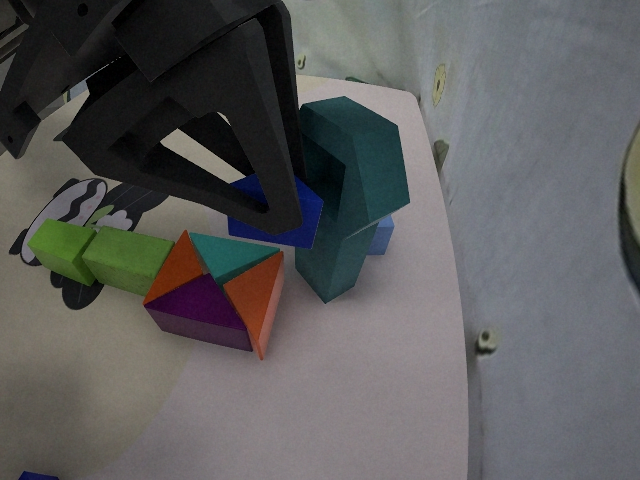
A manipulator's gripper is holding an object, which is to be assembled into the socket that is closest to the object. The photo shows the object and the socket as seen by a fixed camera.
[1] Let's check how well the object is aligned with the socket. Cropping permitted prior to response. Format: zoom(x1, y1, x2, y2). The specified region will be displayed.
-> zoom(210, 90, 440, 320)
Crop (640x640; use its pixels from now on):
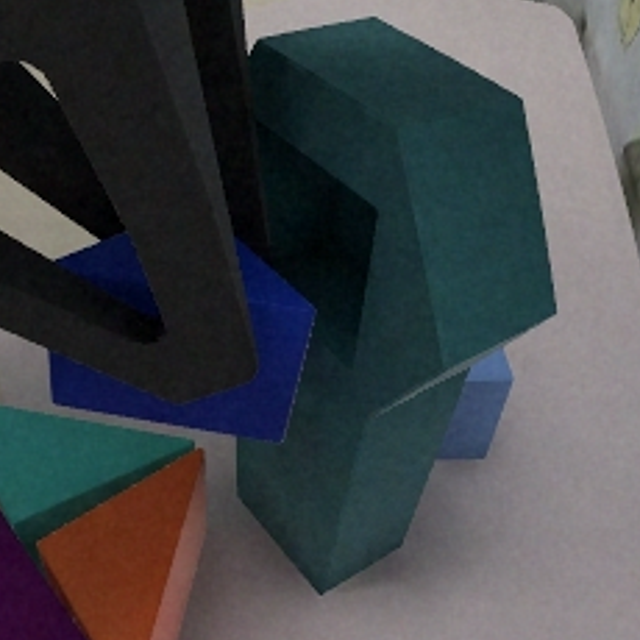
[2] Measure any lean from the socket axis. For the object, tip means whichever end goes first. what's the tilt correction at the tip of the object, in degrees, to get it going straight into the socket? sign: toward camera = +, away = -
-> +6.0°
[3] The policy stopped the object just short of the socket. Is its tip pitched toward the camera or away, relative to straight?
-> Its tip is pitched away from the camera.
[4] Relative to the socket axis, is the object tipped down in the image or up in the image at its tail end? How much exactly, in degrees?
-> Down, 1.4°
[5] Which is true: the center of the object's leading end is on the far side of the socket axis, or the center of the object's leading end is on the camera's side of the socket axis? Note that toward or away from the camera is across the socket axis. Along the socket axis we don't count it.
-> Far side
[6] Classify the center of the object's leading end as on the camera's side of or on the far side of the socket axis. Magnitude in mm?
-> Far side, 8.0 mm
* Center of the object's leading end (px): [243, 324]
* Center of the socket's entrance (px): [303, 244]
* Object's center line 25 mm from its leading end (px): [103, 389]
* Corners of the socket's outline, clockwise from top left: [254, 117], [378, 209], [352, 372], [247, 271]
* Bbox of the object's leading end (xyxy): [184, 202, 320, 441]
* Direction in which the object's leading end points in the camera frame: [0.74, -0.41, 0.53]
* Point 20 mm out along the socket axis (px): [188, 288]
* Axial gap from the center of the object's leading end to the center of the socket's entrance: 10.4 mm
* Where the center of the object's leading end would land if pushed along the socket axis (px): [298, 301]
